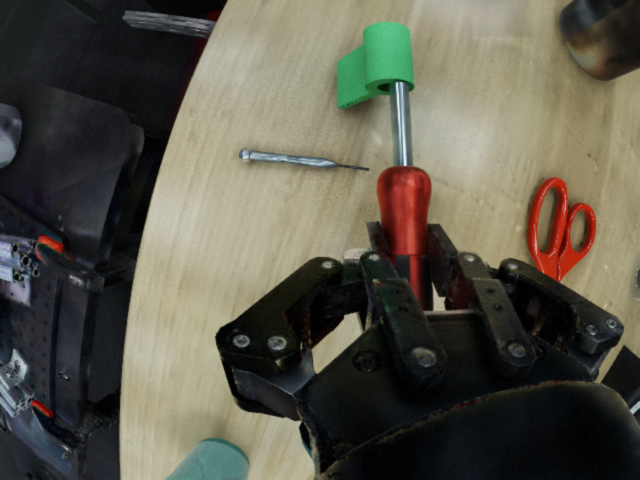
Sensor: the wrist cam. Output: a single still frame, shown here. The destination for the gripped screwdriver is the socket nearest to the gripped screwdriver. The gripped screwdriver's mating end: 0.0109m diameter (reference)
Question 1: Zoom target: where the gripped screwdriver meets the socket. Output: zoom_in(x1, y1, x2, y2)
zoom_in(350, 50, 450, 150)
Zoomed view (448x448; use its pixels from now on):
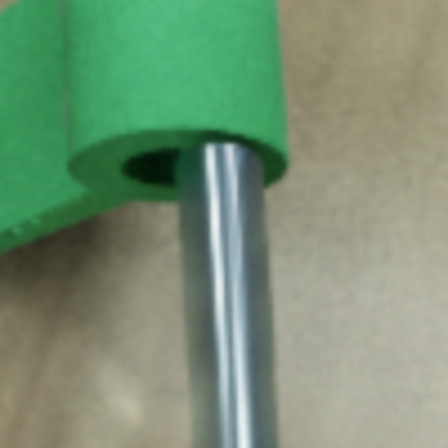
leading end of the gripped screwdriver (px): [218, 161]
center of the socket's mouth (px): [178, 168]
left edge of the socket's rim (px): [121, 169]
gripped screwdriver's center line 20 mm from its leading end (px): [228, 306]
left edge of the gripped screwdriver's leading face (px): [175, 162]
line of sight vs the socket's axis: 69°
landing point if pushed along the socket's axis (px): [217, 149]
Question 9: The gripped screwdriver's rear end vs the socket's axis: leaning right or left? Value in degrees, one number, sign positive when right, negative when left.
1
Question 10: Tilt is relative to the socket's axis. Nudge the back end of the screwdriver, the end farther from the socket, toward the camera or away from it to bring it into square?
Away from it
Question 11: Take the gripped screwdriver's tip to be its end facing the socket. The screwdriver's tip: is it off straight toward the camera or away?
Away, by 7°.
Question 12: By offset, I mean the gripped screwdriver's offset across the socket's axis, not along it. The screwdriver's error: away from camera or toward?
Toward the camera.
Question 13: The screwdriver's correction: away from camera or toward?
Away from the camera.
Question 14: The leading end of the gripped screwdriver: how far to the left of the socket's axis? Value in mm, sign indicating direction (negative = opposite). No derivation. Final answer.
-5.1
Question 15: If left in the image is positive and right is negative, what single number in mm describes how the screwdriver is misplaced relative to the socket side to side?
-5.1 mm
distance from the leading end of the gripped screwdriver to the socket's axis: 8.4 mm
